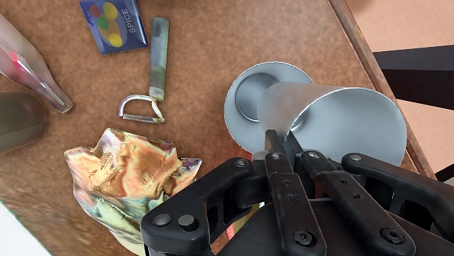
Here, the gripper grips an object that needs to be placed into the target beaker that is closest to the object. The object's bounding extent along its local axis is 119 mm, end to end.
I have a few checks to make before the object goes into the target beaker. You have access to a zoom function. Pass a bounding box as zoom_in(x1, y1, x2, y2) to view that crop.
zoom_in(220, 30, 410, 220)
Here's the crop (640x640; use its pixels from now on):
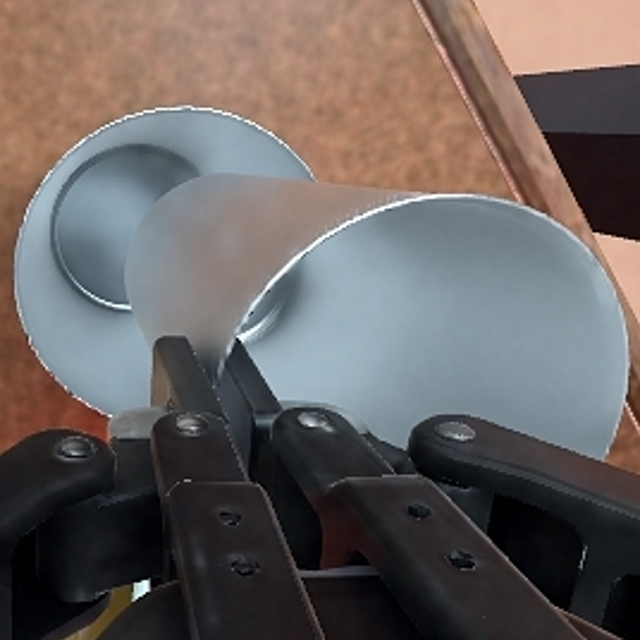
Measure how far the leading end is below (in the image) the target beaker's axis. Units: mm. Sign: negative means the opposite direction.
-7.3
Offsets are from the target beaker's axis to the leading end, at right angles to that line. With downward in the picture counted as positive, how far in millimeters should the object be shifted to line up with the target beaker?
+7.3 mm
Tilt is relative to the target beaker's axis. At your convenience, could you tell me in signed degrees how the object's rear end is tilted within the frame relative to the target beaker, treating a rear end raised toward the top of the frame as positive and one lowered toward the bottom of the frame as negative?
-4°
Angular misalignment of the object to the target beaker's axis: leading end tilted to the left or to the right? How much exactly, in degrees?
7° left
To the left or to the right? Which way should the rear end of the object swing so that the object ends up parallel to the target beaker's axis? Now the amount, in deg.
7° left
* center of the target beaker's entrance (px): (175, 274)
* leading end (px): (213, 265)
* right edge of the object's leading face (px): (298, 263)
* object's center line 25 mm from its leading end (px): (240, 285)
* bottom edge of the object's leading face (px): (207, 350)
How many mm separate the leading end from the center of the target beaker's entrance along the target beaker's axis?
Hard to tell when looking along the axis: roughly 2 to 33 mm. A look from the side would settle it.
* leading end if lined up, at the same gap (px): (189, 288)
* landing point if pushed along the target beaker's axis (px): (198, 253)
